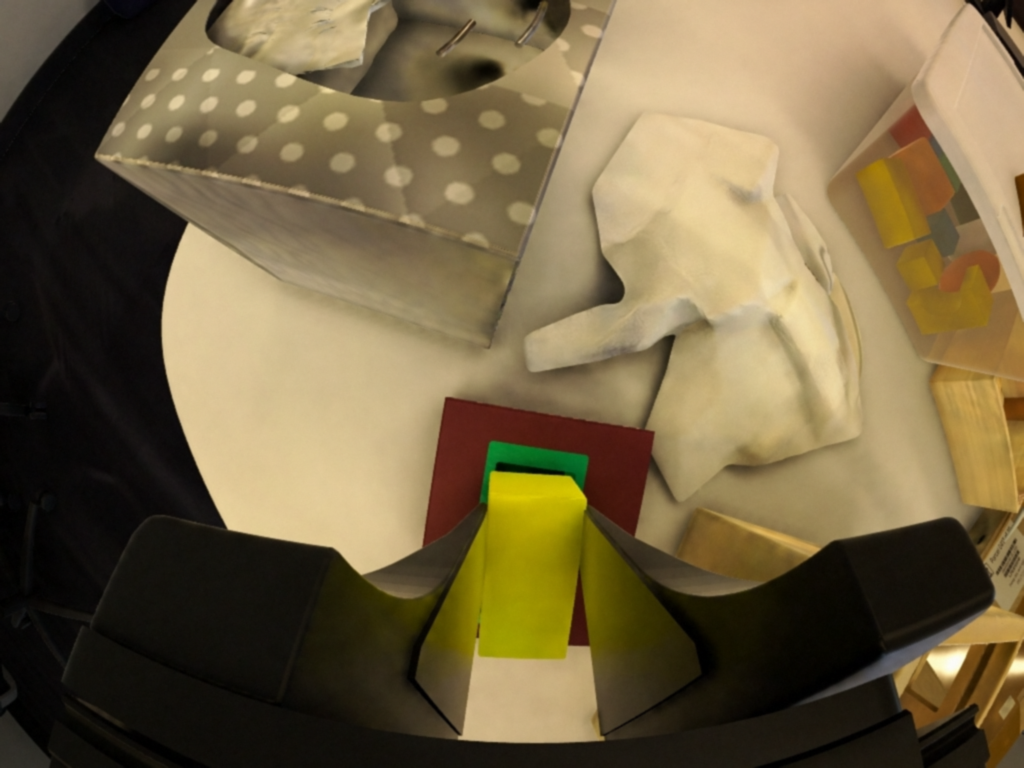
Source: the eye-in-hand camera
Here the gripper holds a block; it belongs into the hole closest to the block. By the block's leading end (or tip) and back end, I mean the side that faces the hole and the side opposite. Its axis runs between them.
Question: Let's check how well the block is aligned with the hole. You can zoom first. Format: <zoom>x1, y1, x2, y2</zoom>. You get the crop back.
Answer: <zoom>380, 440, 650, 710</zoom>
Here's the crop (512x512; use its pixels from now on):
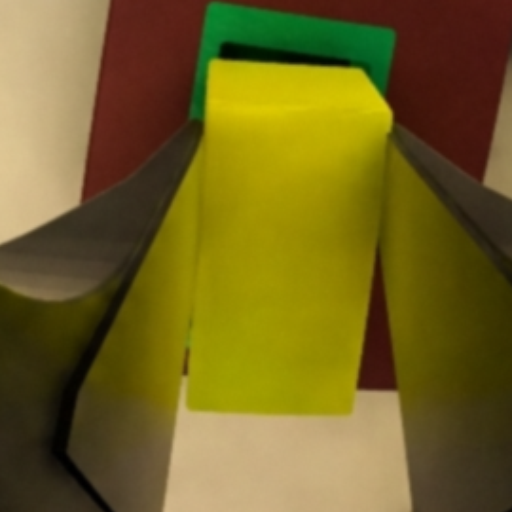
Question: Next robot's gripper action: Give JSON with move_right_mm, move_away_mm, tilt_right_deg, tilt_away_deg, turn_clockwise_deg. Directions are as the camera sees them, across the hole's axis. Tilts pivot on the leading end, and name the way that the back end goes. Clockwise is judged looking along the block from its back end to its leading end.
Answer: {"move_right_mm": 0.4, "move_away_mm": -0.4, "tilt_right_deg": 4, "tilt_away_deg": -2, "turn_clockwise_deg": 5}
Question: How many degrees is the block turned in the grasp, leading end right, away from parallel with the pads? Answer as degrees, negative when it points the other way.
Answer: -2
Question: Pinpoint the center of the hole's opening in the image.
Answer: (272, 195)
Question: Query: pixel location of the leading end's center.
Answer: (274, 206)
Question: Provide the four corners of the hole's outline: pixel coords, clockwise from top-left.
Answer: (221, 40), (372, 62), (318, 331), (174, 316)
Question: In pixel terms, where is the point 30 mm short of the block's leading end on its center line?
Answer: (284, 273)
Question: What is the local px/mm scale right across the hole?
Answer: 4.9
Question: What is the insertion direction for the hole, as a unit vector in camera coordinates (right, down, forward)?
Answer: [-0.09, 0.03, 1.00]
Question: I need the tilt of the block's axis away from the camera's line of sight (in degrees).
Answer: 23 degrees
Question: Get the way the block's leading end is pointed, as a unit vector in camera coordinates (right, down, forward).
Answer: [-0.03, -0.02, 1.00]
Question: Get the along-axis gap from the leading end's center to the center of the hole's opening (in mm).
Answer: 5.3 mm
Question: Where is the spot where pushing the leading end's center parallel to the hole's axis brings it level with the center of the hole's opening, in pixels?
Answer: (271, 197)
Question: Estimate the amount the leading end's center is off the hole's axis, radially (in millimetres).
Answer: 0.5 mm
